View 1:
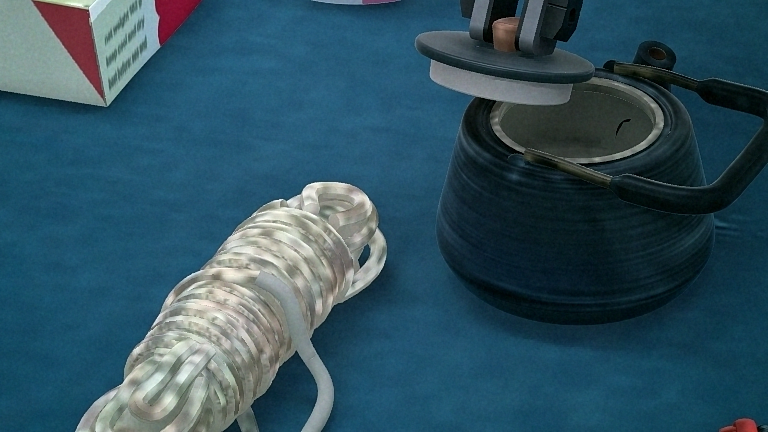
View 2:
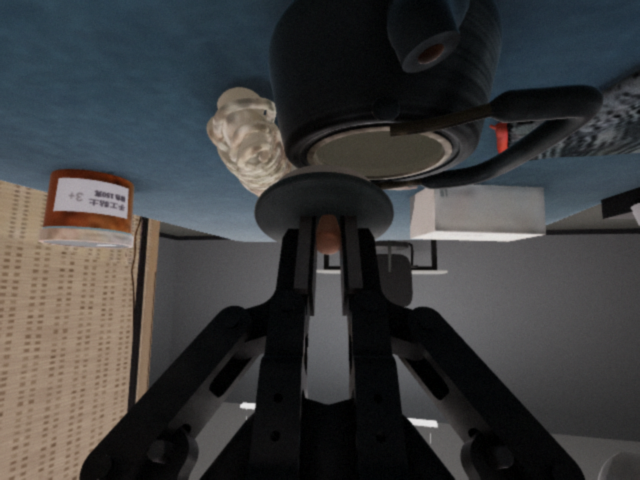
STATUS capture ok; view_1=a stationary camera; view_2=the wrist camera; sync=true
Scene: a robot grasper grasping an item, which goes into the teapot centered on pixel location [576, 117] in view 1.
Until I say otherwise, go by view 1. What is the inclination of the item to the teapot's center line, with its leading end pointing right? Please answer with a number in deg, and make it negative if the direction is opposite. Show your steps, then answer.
Leading end at (499, 88)
20 mm back along its center line: (509, 30)
If it were straight, that would be at (499, 36)
The difference has a component of 9.3 px right
At about 2.98 px/mm, that's 9.3 / 2.98 = 3.1 mm
Its back end leans asin(3.1 / 20) = 9° that way, so its leading end points left
So: -9
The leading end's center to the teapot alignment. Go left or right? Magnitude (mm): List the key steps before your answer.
Leading end at (499, 88), teapot at (576, 117)
Gap along the axis ≈ 13.5 mm
Pushed straight in, it lands at (499, 122)
Its miss has a component of 77.6 px left
Scale that way ≈ 2.93 px/mm
Offset = 77.6 / 2.93 = 26.5 mm
So: Right, 26.5 mm
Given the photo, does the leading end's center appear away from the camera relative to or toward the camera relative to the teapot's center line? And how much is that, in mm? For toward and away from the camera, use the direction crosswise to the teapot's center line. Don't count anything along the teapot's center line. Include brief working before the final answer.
View 1: leading end at (499, 88), teapot at (576, 117)
View 2: leading end at (324, 198), teapot at (377, 159)
Let g be the gap along the axis, d the offset away from view 1's camera, and s the offset to the right in view 1
s ≈ -26.5 mm
In view 1 it looks 9.5 mm out along the axis: 0.86 g + 0.5 d + 0.01 s = 9.5
In view 2 it looks 16.6 mm out along the axis: 0.94 g - 0.34 d - 0.1 s = 16.6
Solving: g = 13.5 mm, d = -3.7 mm
So: Toward, 3.7 mm
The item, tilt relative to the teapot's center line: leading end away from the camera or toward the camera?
Toward
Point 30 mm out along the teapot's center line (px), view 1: (578, 40)
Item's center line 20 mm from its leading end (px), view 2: (323, 236)
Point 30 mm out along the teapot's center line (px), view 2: (377, 229)
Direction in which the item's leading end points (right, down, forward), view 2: [0.01, -0.88, 0.47]
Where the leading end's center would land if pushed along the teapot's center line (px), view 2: (324, 170)
